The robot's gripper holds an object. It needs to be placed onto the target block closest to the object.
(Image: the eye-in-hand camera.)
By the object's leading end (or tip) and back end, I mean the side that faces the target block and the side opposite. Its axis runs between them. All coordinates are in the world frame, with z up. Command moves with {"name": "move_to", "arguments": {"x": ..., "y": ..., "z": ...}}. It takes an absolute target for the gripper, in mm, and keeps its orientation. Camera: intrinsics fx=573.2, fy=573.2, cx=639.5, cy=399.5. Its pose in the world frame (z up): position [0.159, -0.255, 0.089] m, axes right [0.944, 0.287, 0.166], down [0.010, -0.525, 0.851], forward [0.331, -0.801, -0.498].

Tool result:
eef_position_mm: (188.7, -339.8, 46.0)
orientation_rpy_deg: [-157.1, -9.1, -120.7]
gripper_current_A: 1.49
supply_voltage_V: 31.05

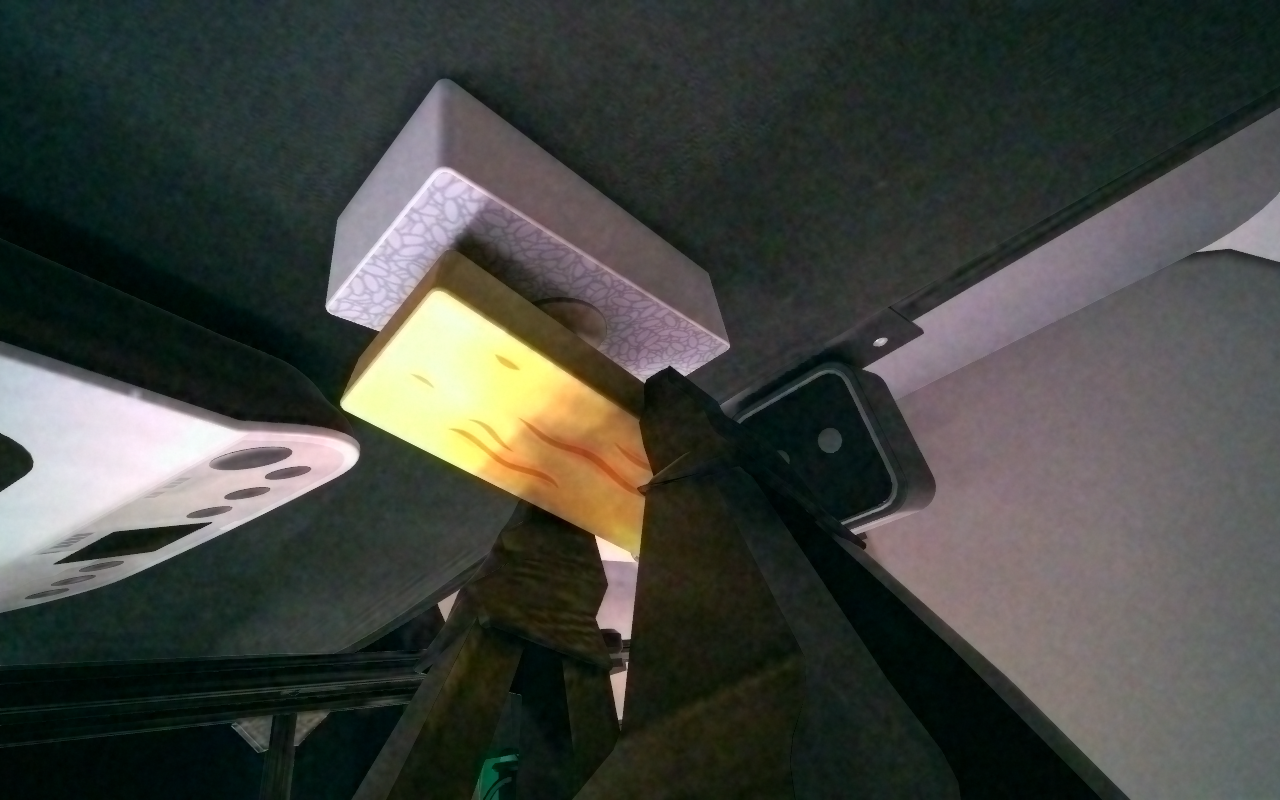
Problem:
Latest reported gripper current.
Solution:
1.49 A
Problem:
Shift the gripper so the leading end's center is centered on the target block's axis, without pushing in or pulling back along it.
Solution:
{"name": "move_to", "arguments": {"x": 183.0, "y": -341.2, "z": 46.0}}
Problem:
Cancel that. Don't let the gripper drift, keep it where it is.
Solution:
{"name": "move_to", "arguments": {"x": 188.7, "y": -339.8, "z": 46.0}}
